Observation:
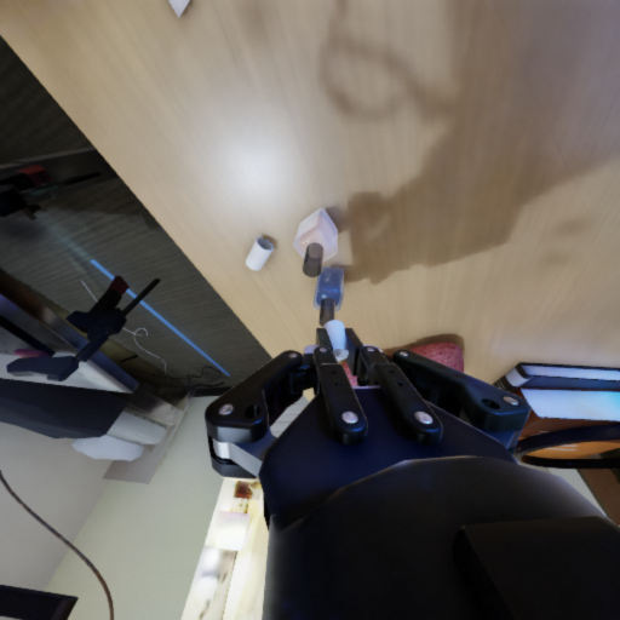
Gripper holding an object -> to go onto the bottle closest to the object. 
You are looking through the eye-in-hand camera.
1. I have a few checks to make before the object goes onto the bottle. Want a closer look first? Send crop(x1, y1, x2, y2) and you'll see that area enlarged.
crop(250, 260, 380, 390)
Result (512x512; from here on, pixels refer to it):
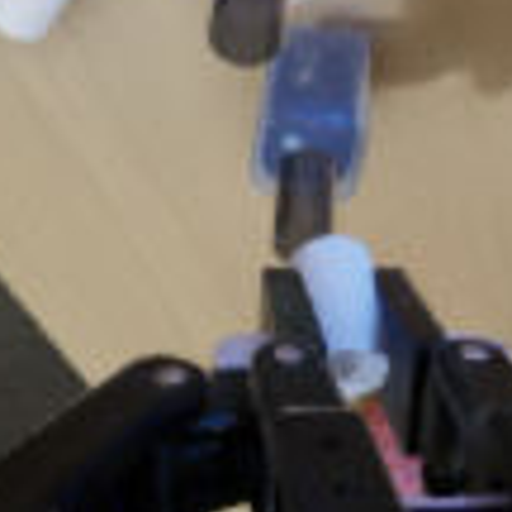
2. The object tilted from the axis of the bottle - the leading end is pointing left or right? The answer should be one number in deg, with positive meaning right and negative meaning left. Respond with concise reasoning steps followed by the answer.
Leading end at [330, 263]
20 mm back along its center line: [342, 341]
If it were straight, that would be at [328, 342]
The difference has a component of 14.2 px right
At about 5.15 px/mm, that's 14.2 / 5.15 = 2.8 mm
Its back end leans asin(2.8 / 20) = 8° that way, so its leading end points left
Answer: -8
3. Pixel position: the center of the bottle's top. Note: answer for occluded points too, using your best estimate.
[302, 247]
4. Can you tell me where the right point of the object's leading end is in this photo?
[370, 261]
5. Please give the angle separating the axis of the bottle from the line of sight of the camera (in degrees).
48 deg
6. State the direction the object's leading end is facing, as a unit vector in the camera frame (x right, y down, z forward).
[-0.04, -0.70, 0.71]
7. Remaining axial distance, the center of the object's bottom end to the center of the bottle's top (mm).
2.8 mm
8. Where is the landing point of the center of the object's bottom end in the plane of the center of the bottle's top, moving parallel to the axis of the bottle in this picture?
[330, 253]
